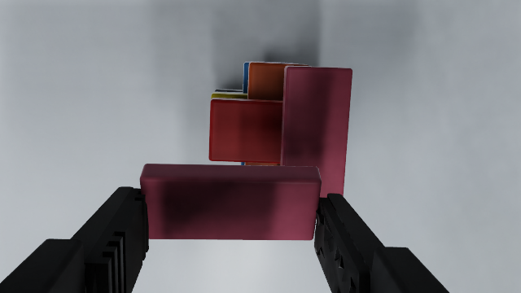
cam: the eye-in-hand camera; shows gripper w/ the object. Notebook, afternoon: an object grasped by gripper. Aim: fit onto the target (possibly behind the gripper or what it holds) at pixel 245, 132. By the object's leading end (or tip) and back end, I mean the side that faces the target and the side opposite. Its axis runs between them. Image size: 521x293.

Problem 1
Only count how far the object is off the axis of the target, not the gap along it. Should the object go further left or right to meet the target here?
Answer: right

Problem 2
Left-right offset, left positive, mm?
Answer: 4.7 mm

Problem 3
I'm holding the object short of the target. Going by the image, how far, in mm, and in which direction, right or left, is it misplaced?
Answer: 4.7 mm, left

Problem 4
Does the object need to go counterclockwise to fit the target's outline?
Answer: No

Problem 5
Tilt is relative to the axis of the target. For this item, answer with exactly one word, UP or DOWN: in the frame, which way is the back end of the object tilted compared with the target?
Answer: DOWN

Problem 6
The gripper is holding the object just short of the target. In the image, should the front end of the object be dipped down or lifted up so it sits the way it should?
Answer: down

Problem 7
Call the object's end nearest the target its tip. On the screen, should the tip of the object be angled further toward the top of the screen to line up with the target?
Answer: No

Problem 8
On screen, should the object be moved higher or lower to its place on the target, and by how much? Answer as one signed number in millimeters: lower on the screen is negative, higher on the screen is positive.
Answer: +11.3 mm

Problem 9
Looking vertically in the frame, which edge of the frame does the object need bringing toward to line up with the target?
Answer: The top edge

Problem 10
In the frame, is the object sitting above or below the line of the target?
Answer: Below
